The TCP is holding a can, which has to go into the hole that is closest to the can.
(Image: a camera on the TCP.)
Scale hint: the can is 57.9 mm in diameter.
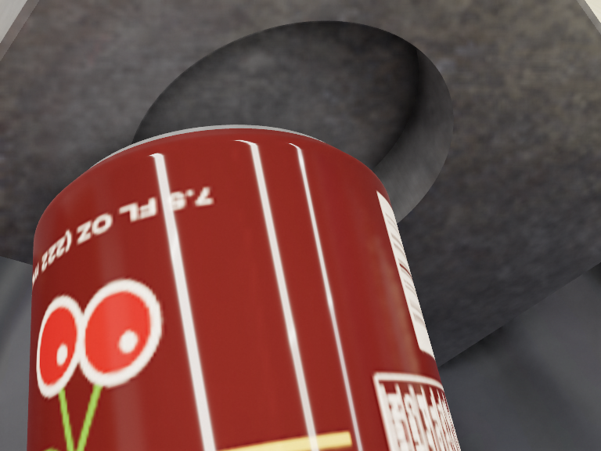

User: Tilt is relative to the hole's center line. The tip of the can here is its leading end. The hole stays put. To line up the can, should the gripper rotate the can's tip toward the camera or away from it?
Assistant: Rotate the tip 12° away from the camera.

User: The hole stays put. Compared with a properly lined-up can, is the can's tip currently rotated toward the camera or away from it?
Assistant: The tip is rotated 12° toward the camera.

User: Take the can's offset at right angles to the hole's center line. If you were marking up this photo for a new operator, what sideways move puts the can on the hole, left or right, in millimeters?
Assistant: Right, 15.7 mm

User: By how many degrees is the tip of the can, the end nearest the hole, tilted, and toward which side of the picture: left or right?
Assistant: 6° to the right
